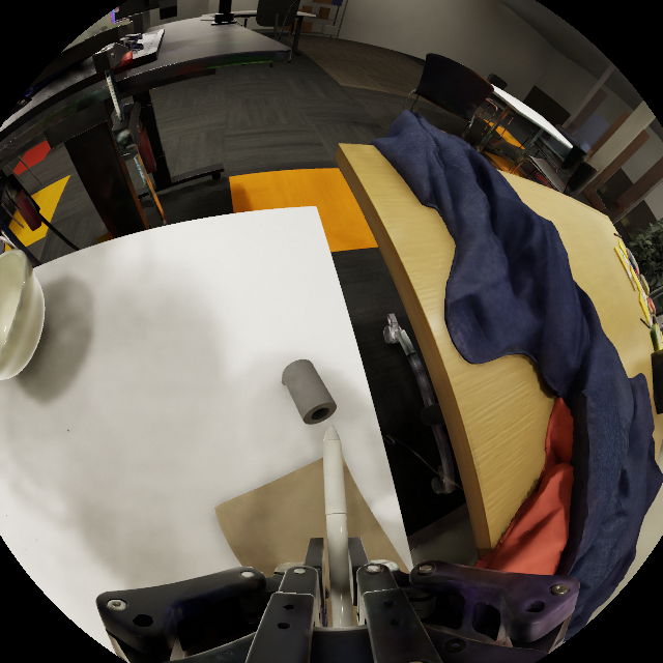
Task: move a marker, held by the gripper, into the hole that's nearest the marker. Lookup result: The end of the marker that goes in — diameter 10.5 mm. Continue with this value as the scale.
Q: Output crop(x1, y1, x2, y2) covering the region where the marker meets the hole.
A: crop(290, 360, 410, 480)
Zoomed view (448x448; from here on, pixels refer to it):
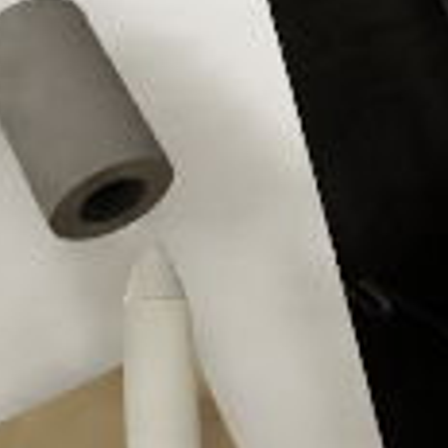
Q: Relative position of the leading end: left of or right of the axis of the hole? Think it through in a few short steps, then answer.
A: Leading end at (152, 245), hole at (112, 200)
Gap along the axis ≈ 9.7 mm
Pushed straight in, it lands at (125, 196)
Its miss has a component of 13.4 px right
Scale that way ≈ 6.23 px/mm
Offset = 13.4 / 6.23 = 2.2 mm
Final answer: right
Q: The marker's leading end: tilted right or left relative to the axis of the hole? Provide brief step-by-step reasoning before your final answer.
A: Leading end at (152, 245)
20 mm back along its center line: (159, 365)
If it were straight, that would be at (212, 351)
The difference has a component of 53.3 px left
At about 6.8 px/mm, that's 53.3 / 6.8 = 7.8 mm
Its back end leans asin(7.8 / 20) = 23° that way, so its leading end points right
Final answer: right
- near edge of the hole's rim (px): (104, 185)
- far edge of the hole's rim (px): (120, 215)
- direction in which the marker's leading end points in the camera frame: [-0.05, -0.71, 0.71]
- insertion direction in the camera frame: [-0.44, -0.62, 0.65]
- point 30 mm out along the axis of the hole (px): (200, 358)
